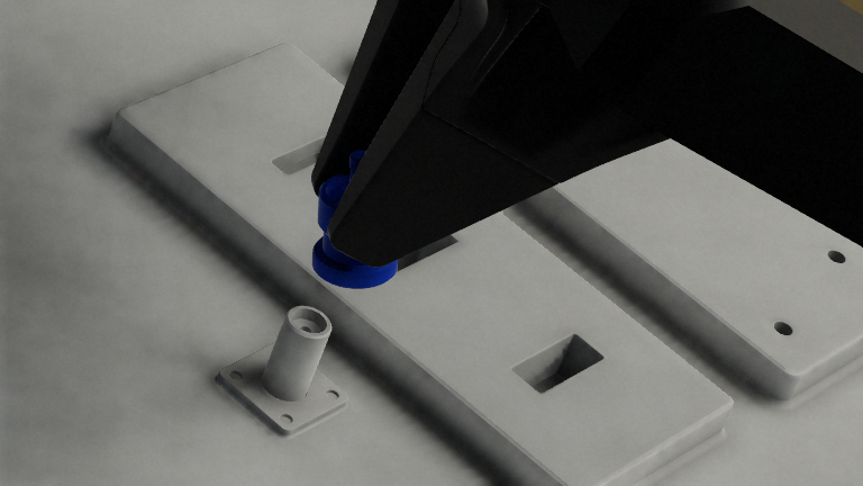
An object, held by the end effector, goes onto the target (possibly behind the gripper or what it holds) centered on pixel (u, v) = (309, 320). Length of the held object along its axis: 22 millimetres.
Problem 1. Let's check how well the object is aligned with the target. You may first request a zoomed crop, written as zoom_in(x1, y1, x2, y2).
zoom_in(170, 50, 530, 410)
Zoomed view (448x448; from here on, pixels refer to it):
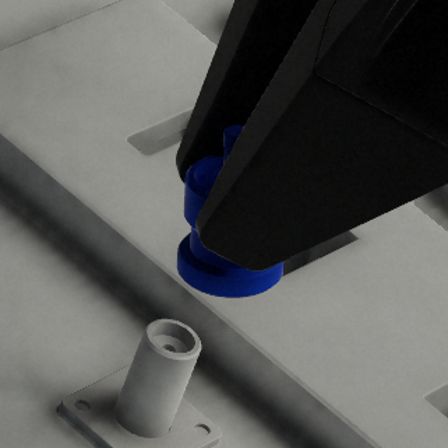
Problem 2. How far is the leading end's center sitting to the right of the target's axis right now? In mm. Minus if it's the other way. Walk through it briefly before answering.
Leading end at (229, 270), target at (173, 337)
Gap along the axis ≈ 14.4 mm
Pushed straight on, it lands at (198, 348)
Its miss has a component of 27.5 px to the right
Scale that way ≈ 7.23 px/mm
Offset = 27.5 / 7.23 = 3.8 mm
Answer: 3.8
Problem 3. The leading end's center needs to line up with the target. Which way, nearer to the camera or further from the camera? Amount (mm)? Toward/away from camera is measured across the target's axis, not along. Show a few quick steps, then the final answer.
Leading end at (229, 270), target at (173, 337)
Gap along the axis ≈ 14.4 mm
Pushed straight on, it lands at (198, 348)
Its miss has a component of 0.8 px nearer to the camera
Scale that way ≈ 4.43 px/mm
Offset = 0.8 / 4.43 = 0.2 mm
Answer: further, 0.2 mm
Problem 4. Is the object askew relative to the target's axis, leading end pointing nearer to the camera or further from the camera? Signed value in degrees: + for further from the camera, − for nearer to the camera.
-3
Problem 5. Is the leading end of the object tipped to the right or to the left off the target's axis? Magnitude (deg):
right, 16°
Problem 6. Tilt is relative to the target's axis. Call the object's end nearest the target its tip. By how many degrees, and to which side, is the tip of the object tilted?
16° to the right
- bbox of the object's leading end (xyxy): [176, 242, 282, 299]
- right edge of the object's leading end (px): (282, 278)
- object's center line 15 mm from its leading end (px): (235, 176)
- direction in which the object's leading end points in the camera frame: [-0.06, 0.85, 0.52]
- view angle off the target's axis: 52°
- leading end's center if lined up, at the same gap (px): (204, 259)
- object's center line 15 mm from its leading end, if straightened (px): (262, 187)
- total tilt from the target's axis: 16°
